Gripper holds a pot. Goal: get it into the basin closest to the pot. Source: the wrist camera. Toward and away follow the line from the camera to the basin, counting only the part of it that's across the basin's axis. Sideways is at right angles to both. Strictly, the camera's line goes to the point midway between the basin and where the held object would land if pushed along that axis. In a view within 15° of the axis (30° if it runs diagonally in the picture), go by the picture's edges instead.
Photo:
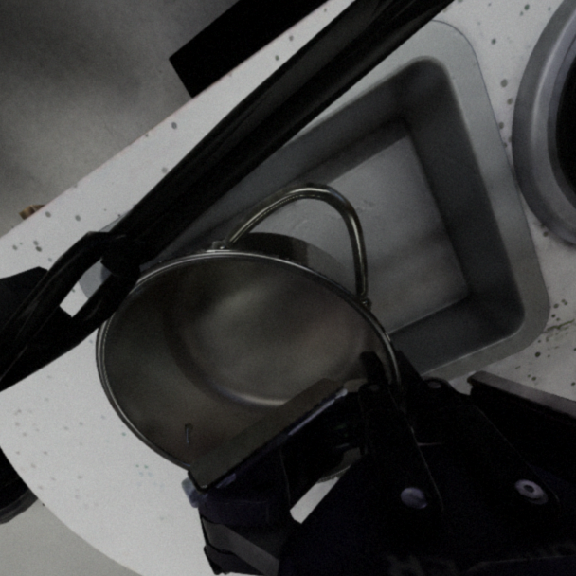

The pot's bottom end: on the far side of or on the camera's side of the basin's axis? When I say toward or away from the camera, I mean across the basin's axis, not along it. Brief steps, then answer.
Leading end at (274, 329), basin at (313, 299)
Gap along the axis ≈ 16.2 mm
Pushed straight in, it lands at (279, 321)
Its miss has a component of 33.7 px away from the camera
Scale that way ≈ 1.51 px/mm
Offset = 33.7 / 1.51 = 22.3 mm
Answer: Far side
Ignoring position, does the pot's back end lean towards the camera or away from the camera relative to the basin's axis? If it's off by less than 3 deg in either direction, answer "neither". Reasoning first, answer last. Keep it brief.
If it were straight, the pot would be seen about 23° from end-on
It's seen about 31° from end-on
Its back end leans 31 - 23 = 8° away from the camera, so its leading end points towards the camera
Answer: Away
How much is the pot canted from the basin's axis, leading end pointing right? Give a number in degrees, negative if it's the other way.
-4
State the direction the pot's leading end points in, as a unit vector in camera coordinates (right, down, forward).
[0.02, -0.54, 0.84]
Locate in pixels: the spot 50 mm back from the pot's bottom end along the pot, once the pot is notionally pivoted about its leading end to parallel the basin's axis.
(255, 366)
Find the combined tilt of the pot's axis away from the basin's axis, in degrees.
10 deg
